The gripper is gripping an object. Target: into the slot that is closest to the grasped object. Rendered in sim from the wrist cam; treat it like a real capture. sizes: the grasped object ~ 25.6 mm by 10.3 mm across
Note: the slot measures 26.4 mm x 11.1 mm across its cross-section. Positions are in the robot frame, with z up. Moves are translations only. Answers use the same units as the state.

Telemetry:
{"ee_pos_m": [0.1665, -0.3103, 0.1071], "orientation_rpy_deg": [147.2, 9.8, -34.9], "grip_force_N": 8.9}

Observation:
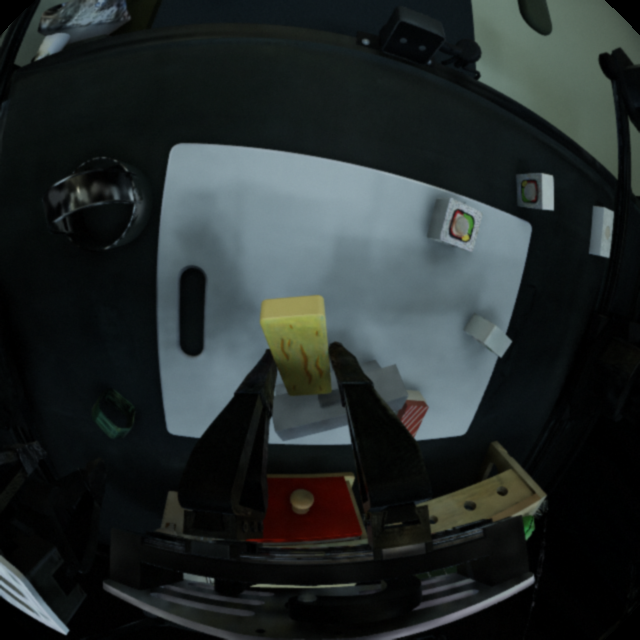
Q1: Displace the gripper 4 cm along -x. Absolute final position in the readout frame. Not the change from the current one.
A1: [0.1265, -0.3103, 0.1071]
